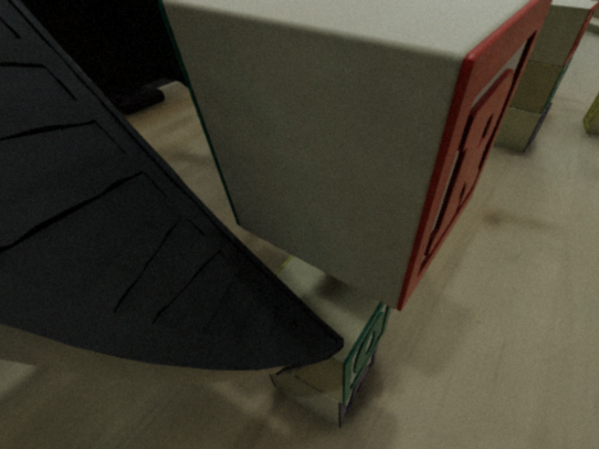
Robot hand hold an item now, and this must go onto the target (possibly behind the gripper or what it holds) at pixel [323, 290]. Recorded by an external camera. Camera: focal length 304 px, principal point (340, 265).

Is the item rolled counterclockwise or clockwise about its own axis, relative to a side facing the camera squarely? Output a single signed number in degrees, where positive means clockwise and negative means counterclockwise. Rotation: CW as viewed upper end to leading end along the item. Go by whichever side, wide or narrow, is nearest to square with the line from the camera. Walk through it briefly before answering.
Across its leading end, its midline runs from (293, 182) to (441, 246)
Square to the camera, that would run from (275, 207) to (447, 215)
So it's rolled about 29° clockwise
Answer: 29
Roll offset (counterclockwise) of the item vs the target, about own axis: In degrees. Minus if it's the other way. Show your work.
Across its leading end, its midline runs from (293, 182) to (441, 246)
Matched to the target, that would run from (290, 184) to (443, 243)
So it's rolled about 3° clockwise
Answer: -3
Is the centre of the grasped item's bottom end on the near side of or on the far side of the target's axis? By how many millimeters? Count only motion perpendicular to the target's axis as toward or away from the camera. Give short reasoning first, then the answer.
Leading end at (359, 211), target at (323, 290)
Gap along the axis ≈ 31.0 mm
Pushed straight on, it lands at (353, 308)
Its miss has a component of 17.8 px to the near side
Scale that way ≈ 3.23 px/mm
Offset = 17.8 / 3.23 = 5.5 mm
Answer: 5.5 mm to the near side
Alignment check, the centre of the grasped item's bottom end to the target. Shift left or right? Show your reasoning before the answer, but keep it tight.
Leading end at (359, 211), target at (323, 290)
Gap along the axis ≈ 31.0 mm
Pushed straight on, it lands at (353, 308)
Its miss has a component of 30.0 px right
Scale that way ≈ 3.89 px/mm
Offset = 30.0 / 3.89 = 7.7 mm
Answer: left
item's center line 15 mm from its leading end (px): (365, 126)
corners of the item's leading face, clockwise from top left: (237, 226), (335, 149), (471, 197), (399, 313)
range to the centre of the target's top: 8.0 cm
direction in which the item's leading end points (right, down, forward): [0.00, 0.63, 0.77]
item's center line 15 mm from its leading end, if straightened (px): (365, 125)
